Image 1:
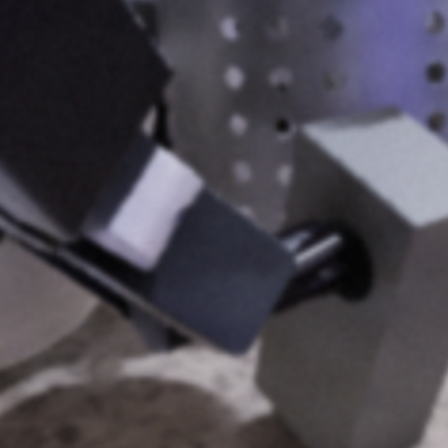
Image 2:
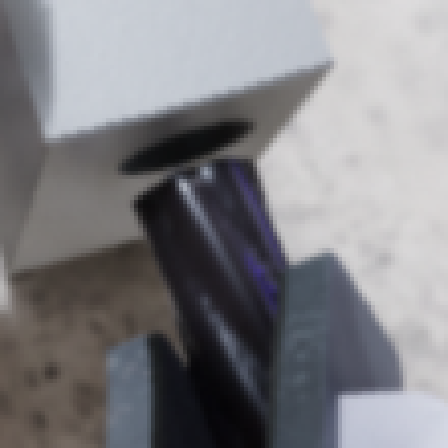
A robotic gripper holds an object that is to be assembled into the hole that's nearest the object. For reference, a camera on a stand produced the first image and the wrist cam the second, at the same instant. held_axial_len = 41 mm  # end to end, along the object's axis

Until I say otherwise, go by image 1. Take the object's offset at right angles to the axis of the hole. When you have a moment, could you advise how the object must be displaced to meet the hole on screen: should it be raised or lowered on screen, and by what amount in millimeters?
Lowered, 2.1 mm
